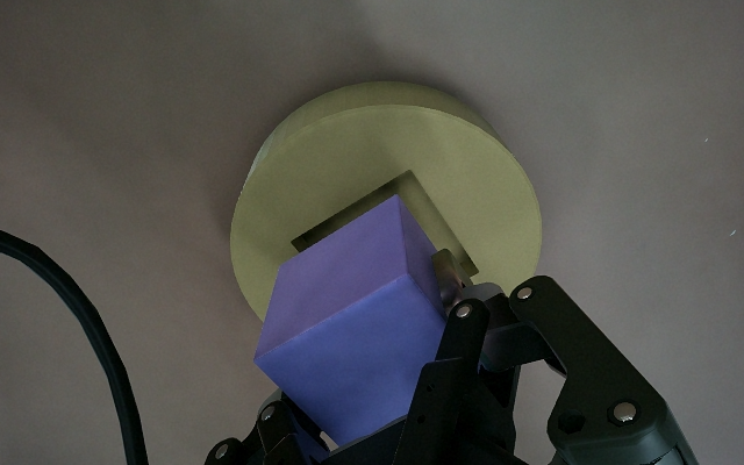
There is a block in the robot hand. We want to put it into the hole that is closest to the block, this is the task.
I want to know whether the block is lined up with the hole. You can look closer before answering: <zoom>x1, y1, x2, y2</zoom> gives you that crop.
<zoom>200, 100, 560, 460</zoom>
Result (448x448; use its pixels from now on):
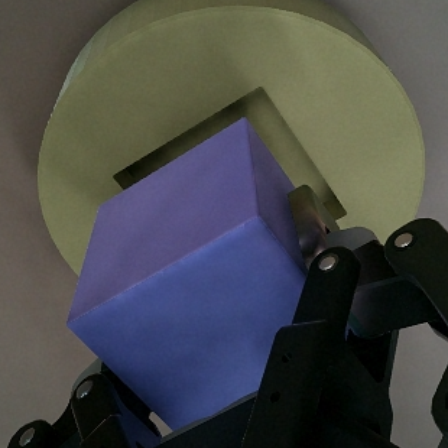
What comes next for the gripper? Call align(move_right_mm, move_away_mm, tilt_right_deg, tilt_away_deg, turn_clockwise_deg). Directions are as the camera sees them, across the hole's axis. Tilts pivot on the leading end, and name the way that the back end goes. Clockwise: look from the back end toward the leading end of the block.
align(6.0, 2.7, 1, 3, 1)
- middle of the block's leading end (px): [219, 225]
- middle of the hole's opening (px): [233, 195]
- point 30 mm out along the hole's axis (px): [238, 243]
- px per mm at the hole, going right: 2.6
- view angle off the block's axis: 33°
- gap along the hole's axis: 22 mm
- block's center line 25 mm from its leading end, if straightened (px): [223, 272]
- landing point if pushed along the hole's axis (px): [216, 191]
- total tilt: 3°
